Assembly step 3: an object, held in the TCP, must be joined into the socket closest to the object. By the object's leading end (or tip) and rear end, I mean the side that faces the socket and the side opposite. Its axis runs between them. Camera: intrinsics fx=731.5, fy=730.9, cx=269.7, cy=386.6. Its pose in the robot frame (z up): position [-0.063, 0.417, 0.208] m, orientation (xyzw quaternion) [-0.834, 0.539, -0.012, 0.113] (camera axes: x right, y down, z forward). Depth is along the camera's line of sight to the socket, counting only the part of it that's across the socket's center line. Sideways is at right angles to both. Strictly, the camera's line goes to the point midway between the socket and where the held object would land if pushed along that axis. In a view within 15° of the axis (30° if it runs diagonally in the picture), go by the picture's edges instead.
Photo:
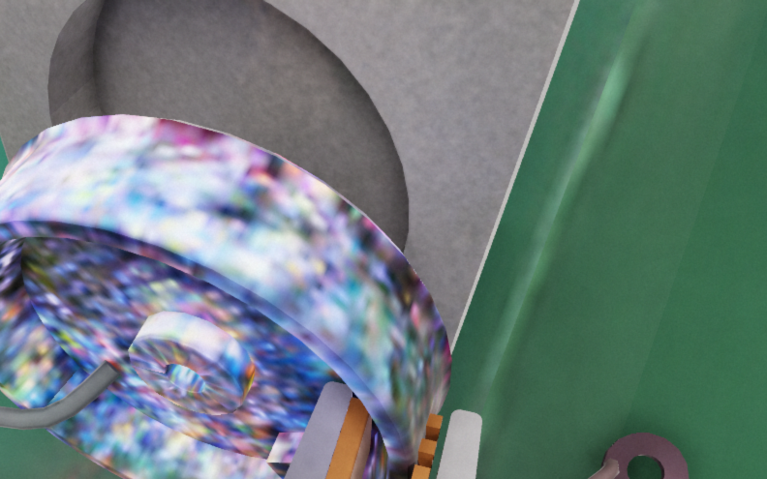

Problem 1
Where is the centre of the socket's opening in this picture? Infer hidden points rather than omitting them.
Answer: (218, 184)
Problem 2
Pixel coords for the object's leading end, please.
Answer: (221, 310)
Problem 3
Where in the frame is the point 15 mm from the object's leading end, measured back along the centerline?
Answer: (181, 383)
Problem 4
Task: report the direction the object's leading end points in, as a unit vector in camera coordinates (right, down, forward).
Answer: [0.36, -0.78, 0.50]
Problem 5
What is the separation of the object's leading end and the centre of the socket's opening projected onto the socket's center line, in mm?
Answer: 36.5
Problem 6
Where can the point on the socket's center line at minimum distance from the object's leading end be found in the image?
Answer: (122, 304)
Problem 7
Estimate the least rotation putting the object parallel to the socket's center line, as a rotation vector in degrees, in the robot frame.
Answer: [-2, 3, -4]
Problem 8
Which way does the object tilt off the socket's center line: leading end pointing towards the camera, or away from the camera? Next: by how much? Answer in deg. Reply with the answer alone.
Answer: 1 degree towards
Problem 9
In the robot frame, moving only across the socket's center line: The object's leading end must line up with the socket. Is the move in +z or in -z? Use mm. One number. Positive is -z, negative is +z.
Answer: +8.6
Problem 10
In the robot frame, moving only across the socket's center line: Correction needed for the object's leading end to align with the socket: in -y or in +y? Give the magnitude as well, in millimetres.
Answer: 19.2 mm +y
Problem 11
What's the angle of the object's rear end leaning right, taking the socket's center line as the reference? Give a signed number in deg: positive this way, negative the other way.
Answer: +5
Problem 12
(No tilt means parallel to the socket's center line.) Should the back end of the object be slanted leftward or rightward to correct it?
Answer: It should be slanted leftward.
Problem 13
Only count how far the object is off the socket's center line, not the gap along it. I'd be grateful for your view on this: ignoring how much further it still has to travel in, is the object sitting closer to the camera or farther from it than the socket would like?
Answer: closer
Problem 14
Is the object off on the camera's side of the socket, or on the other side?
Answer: the camera's side
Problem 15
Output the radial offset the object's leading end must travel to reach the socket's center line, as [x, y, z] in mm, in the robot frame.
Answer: [-4.0, 19.2, -8.6]
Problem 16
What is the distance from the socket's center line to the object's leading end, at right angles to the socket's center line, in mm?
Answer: 21.4
